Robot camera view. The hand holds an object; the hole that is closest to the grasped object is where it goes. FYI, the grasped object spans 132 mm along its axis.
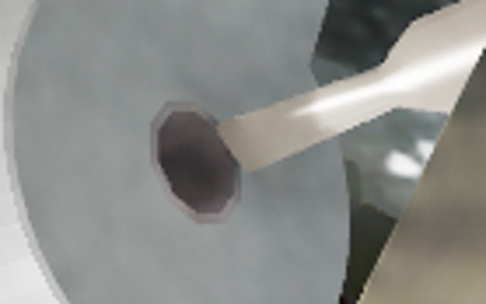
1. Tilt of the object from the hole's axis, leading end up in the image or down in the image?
Down
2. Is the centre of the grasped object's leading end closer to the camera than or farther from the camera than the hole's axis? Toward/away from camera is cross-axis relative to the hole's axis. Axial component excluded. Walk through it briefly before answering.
Leading end at (233, 149), hole at (196, 161)
Gap along the axis ≈ 3.5 mm
Pushed straight in, it lands at (207, 158)
Its miss has a component of 11.0 px farther from the camera
Scale that way ≈ 7.15 px/mm
Offset = 11.0 / 7.15 = 1.5 mm
Answer: Farther
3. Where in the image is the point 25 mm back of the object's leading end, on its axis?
(454, 59)
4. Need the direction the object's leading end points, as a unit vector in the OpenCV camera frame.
[-0.78, 0.37, 0.51]
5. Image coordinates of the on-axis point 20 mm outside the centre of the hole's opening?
(357, 104)
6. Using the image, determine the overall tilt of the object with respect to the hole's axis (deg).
6 degrees
